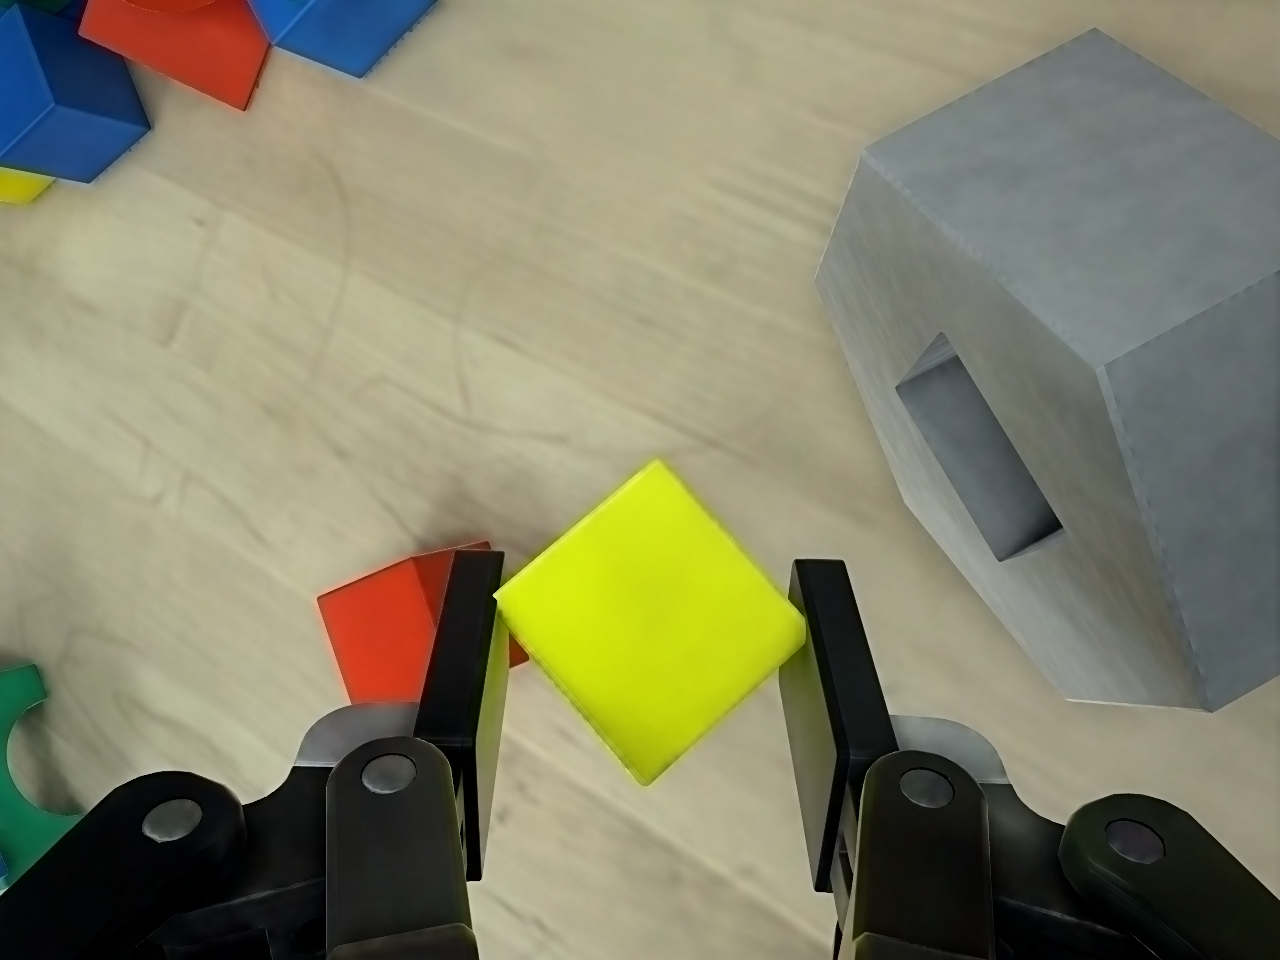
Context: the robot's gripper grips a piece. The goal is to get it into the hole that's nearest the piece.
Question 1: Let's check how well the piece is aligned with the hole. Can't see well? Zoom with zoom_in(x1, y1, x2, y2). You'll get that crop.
zoom_in(340, 140, 1090, 890)
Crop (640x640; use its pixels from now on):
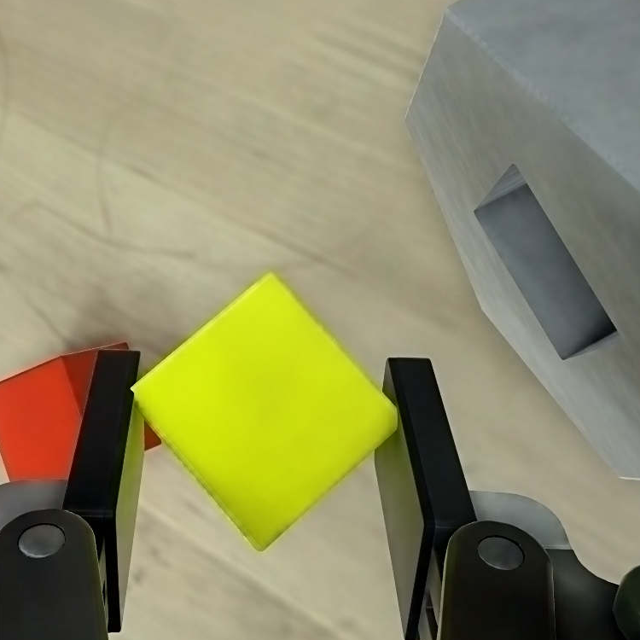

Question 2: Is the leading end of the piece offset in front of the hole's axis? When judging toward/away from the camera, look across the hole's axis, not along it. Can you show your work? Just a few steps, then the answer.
Leading end at (328,359), hole at (539,269)
Gap along the axis ≈ 37.2 mm
Pushed straight in, it lands at (526,252)
Its miss has a component of 3.4 px away from the viewer
Scale that way ≈ 2.03 px/mm
Offset = 3.4 / 2.03 = 1.7 mm
=> No

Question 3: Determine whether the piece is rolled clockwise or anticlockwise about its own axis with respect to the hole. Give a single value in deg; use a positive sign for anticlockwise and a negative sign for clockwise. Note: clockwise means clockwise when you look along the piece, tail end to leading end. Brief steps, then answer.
Across its leading end, its midline runs from (267,292) to (391,429)
Matched to the hole, that would run from (267,291) to (390,430)
So it's rolled about 2° anticlockwise
=> 2

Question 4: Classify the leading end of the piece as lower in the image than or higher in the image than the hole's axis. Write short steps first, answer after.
Leading end at (328,359), hole at (539,269)
Gap along the axis ≈ 37.2 mm
Pushed straight in, it lands at (526,252)
Its miss has a component of 21.1 px toward the top of the picture
Scale that way ≈ 6.14 px/mm
Offset = 21.1 / 6.14 = 3.4 mm
=> Higher

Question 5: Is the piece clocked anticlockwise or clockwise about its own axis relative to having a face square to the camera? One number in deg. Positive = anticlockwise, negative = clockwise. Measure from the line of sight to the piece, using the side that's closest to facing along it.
4

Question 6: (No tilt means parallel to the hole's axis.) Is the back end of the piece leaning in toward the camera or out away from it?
toward

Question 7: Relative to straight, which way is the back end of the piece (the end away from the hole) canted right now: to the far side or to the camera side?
Camera side

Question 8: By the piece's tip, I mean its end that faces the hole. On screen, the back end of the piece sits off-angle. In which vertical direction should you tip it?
Up

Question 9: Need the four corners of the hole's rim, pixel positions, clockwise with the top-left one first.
(513,161), (623,341), (561,360), (472,212)

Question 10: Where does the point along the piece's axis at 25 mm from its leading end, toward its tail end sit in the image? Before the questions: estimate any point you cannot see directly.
(211,462)

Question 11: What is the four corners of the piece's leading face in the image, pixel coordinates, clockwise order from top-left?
(271,267), (408,419), (377,438), (264,312)

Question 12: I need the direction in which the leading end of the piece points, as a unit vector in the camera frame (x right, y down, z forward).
[0.75, -0.63, 0.19]

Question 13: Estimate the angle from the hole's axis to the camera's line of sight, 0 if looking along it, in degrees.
71°

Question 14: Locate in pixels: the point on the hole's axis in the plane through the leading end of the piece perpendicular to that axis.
(339,378)
